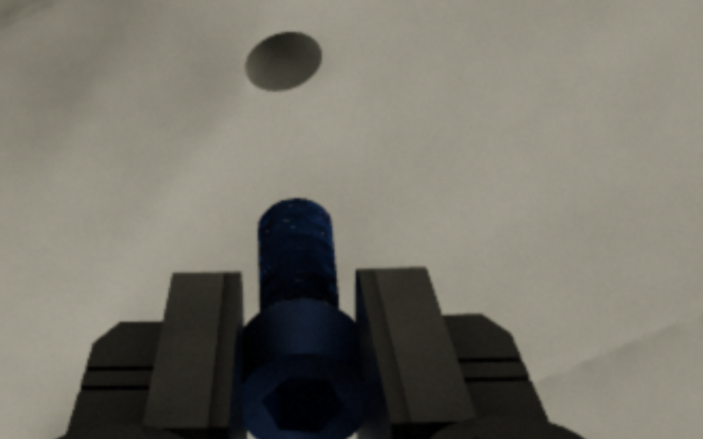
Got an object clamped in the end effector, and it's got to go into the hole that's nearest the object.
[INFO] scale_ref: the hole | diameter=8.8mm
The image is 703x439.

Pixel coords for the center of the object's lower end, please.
(294, 225)
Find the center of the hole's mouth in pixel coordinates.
(283, 62)
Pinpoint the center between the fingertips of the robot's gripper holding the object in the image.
(301, 391)
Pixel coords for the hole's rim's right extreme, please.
(320, 50)
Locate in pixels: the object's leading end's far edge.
(303, 255)
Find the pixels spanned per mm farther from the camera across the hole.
6.2
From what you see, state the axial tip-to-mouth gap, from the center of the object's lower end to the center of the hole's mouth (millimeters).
20.6
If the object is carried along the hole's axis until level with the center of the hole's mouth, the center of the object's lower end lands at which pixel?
(253, 99)
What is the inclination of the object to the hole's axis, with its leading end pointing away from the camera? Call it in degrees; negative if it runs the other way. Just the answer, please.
15
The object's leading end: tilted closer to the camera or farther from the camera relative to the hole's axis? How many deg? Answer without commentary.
15 degrees farther
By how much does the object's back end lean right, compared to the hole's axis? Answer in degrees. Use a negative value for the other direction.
-9
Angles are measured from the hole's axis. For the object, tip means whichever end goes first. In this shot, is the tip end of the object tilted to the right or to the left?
It's tilted to the right.
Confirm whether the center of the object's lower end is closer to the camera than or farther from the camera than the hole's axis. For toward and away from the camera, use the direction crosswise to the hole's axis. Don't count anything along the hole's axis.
farther
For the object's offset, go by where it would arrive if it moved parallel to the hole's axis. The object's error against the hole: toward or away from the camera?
Away
